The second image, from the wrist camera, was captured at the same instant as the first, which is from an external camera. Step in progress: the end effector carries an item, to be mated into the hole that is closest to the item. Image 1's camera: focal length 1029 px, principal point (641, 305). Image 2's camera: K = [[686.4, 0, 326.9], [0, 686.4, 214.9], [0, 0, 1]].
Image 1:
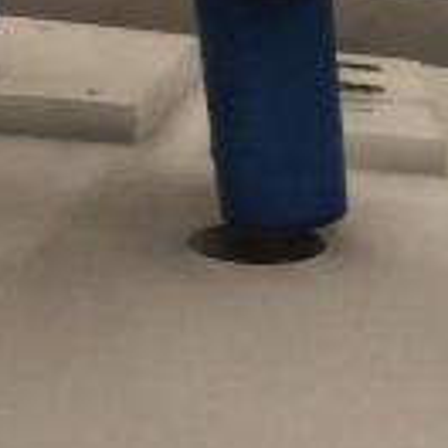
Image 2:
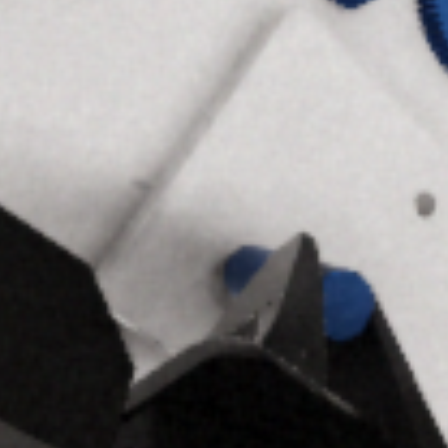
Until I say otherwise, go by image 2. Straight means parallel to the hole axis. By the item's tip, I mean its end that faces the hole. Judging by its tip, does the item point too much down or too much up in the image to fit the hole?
up
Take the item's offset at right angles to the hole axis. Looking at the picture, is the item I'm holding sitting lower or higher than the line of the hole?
higher
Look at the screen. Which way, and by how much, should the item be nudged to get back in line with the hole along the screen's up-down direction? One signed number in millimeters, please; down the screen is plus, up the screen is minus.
+3.3 mm
